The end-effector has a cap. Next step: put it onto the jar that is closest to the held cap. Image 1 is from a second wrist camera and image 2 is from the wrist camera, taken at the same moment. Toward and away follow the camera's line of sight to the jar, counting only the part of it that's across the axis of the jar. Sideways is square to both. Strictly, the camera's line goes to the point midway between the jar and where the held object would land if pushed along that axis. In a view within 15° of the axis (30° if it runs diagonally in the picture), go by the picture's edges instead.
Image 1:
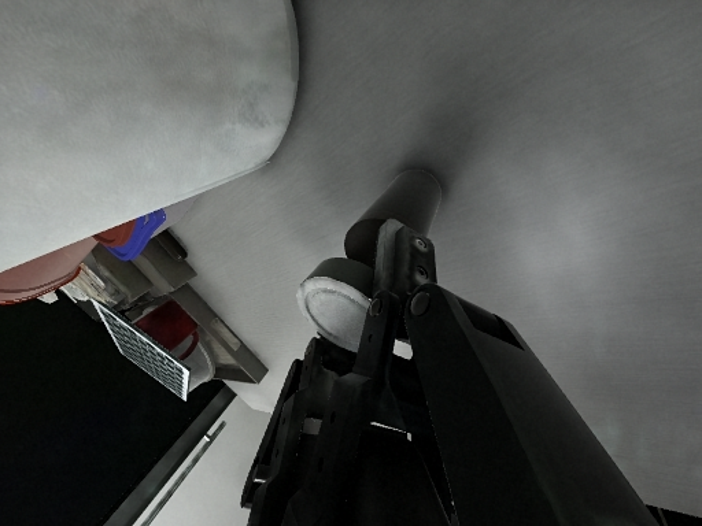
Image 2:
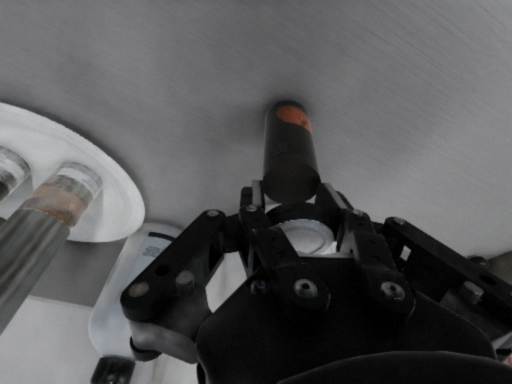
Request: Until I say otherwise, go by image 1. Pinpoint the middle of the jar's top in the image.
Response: [379, 254]
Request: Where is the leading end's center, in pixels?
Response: [354, 296]
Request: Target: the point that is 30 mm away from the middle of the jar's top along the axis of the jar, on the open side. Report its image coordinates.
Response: [357, 290]
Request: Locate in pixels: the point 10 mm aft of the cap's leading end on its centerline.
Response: [343, 314]
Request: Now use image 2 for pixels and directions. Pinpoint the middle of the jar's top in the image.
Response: [290, 185]
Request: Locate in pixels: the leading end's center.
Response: [294, 224]
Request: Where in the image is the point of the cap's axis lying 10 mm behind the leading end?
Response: [296, 238]
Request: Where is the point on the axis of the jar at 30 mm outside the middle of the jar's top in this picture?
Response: [292, 219]
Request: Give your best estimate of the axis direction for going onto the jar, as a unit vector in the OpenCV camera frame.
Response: [0.05, -0.72, 0.69]
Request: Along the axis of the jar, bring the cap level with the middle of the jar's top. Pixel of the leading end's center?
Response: [291, 184]
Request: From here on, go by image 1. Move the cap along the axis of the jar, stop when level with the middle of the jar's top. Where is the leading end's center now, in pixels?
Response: [379, 255]
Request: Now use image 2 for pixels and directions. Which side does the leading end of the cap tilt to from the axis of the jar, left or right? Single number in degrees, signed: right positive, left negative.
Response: -4
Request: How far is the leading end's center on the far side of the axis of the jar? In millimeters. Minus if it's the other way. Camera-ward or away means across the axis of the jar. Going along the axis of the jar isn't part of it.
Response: -0.4
